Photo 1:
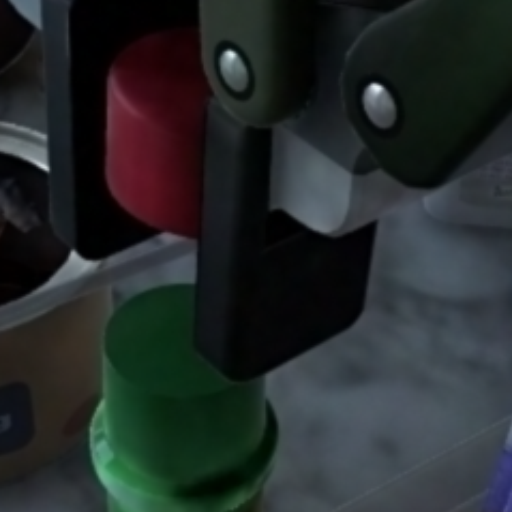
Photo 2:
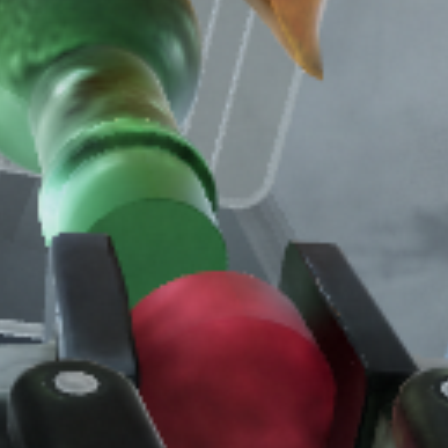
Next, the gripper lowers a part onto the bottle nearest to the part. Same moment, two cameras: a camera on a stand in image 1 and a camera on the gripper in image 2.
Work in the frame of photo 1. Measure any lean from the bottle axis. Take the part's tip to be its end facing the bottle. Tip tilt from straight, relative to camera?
3.3° toward the camera.

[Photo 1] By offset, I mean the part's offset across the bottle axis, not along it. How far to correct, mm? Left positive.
3.0 mm

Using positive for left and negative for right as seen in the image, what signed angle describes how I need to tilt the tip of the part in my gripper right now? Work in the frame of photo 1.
-3.0°
